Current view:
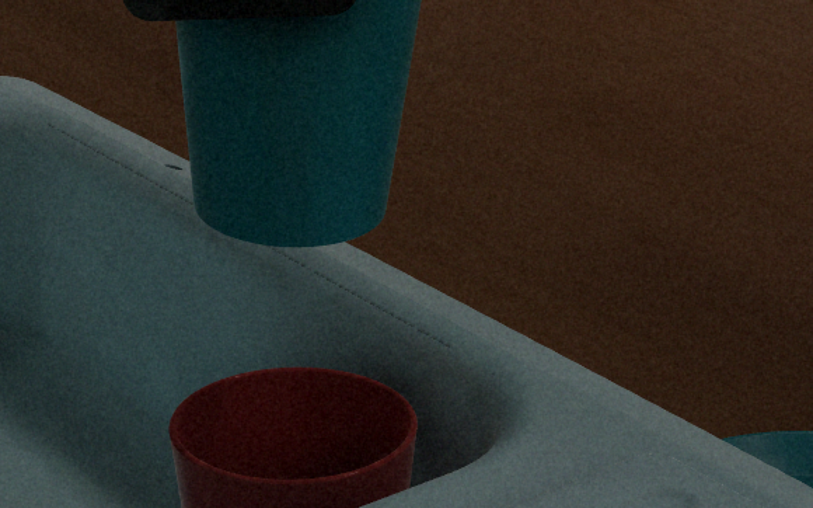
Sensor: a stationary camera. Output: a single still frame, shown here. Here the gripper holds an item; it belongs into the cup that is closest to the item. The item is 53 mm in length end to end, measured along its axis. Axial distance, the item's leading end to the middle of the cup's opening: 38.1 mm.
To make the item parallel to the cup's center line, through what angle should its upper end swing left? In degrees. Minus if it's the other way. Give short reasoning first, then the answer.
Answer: Leading end at x=290, y=205
30 mm back along its center line: x=296, y=30
If it were straight, that would be at x=286, y=26
The difference has a component of 9.6 px right
At about 6.45 px/mm, that's 9.6 / 6.45 = 1.5 mm
Its upper end leans asin(1.5 / 30) = 3° that way, so its leading end points left
So: 3
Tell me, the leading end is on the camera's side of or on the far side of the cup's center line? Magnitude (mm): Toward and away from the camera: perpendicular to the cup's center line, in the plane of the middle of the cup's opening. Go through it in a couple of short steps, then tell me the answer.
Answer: Leading end at x=290, y=205, cup at x=293, y=421
Gap along the axis ≈ 38.1 mm
Pushed straight in, it lands at x=294, y=415
Its miss has a component of 5.6 px away from the camera
Scale that way ≈ 2.77 px/mm
Offset = 5.6 / 2.77 = 2.0 mm
So: 2.0 mm to the far side
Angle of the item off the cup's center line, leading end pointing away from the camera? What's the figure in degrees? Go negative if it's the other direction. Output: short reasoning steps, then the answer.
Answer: If it were straight, the item would be seen about 68° from end-on
It's seen about 65° from end-on
Its upper end leans 68 - 65 = 3° towards the camera, so its leading end points away from the camera
So: 3
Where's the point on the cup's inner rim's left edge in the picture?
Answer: x=175, y=424
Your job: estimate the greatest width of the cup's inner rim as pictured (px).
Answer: 233
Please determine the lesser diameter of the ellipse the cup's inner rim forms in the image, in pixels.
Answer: 109
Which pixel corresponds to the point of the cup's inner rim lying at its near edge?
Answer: x=294, y=478
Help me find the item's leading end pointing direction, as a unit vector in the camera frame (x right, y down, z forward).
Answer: [-0.05, 0.89, 0.45]
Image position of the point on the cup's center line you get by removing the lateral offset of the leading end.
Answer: x=288, y=210
